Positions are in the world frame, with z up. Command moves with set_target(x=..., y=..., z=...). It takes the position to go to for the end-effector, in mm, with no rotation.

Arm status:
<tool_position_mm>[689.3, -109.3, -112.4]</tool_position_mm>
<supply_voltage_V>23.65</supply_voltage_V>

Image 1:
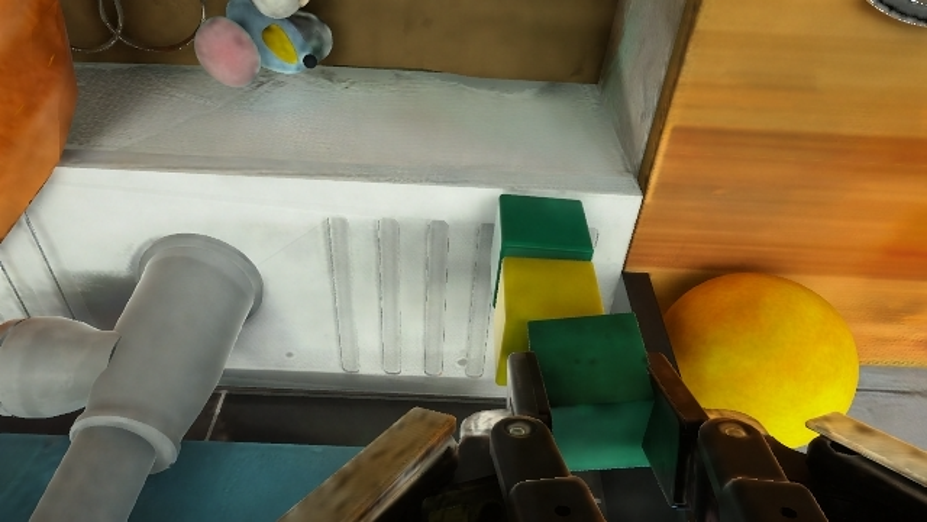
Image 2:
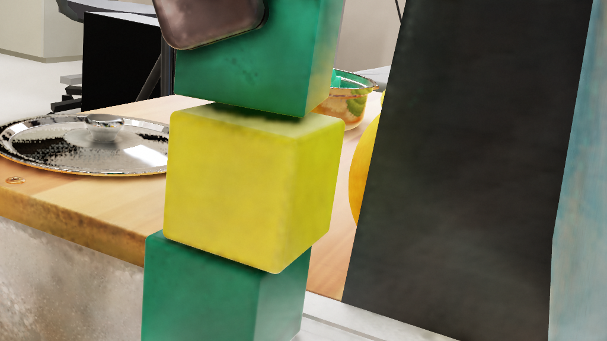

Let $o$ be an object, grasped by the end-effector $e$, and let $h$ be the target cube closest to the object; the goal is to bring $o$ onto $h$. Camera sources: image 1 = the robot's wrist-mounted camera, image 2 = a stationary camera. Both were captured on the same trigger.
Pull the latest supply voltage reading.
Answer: 23.65 V
